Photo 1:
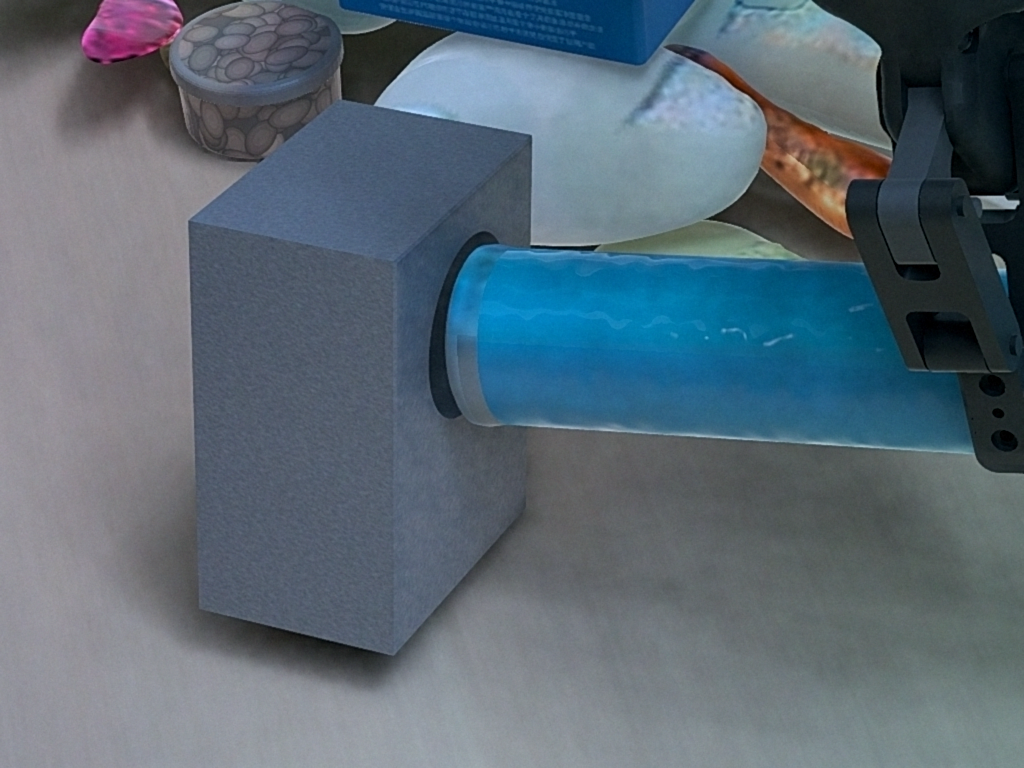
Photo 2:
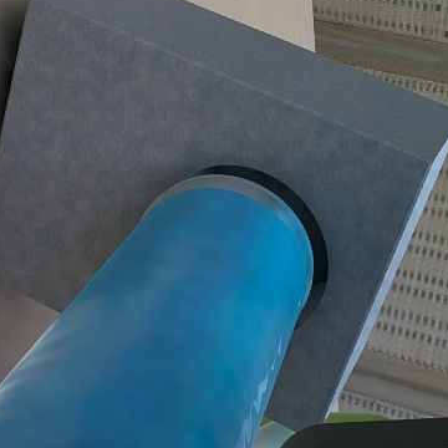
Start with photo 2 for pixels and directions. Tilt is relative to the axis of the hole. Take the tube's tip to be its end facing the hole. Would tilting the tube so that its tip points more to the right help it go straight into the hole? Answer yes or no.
yes
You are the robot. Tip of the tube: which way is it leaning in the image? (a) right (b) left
b
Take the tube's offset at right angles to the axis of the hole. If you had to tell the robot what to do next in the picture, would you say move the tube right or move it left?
I'd say move it right.
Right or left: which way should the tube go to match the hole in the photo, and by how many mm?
Right, 2 mm
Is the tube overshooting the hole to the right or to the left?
left
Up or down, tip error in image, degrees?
Up 4°
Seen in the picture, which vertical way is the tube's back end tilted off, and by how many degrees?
Down, 4°
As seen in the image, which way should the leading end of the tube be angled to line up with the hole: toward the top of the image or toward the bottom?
bottom
